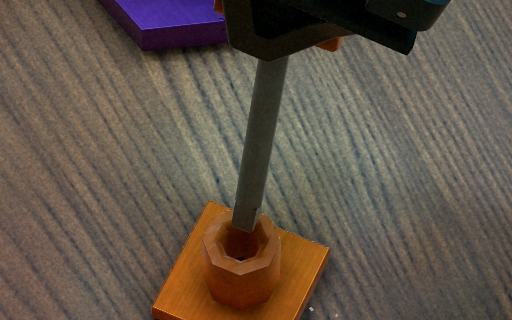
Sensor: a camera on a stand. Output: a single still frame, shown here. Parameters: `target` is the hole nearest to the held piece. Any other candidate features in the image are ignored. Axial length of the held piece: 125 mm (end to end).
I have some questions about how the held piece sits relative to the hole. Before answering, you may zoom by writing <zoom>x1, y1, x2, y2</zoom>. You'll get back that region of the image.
<zoom>180, 170, 310, 300</zoom>
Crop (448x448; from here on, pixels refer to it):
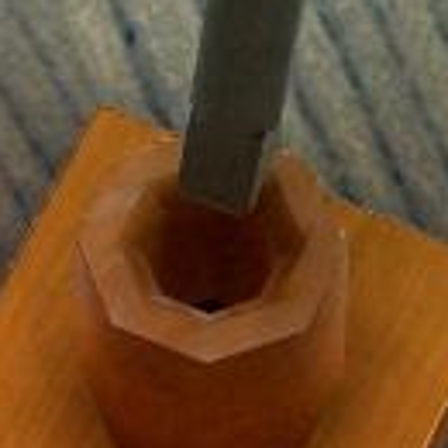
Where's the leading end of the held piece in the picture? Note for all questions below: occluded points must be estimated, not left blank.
[223, 186]
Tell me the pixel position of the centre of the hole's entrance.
[211, 242]
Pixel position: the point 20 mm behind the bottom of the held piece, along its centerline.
[242, 75]
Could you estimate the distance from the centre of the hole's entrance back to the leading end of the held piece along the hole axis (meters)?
0.010
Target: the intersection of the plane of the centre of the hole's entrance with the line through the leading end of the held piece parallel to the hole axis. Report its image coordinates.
[223, 231]
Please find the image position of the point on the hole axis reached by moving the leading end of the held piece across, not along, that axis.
[211, 197]
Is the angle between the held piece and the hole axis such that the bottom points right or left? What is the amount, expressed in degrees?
5° left
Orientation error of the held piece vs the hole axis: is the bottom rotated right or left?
Left
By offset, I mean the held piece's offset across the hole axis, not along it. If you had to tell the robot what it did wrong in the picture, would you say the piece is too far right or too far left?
I'd say it's too far right.
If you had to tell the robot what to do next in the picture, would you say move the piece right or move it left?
I'd say move it left.
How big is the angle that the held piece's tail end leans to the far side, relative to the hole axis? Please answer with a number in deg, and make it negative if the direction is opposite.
5
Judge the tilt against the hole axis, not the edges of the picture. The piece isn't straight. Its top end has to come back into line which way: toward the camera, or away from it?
toward
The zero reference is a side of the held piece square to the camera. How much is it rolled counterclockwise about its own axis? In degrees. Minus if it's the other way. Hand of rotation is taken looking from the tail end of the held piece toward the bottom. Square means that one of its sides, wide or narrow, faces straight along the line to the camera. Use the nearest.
-11
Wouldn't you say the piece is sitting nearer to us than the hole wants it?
No
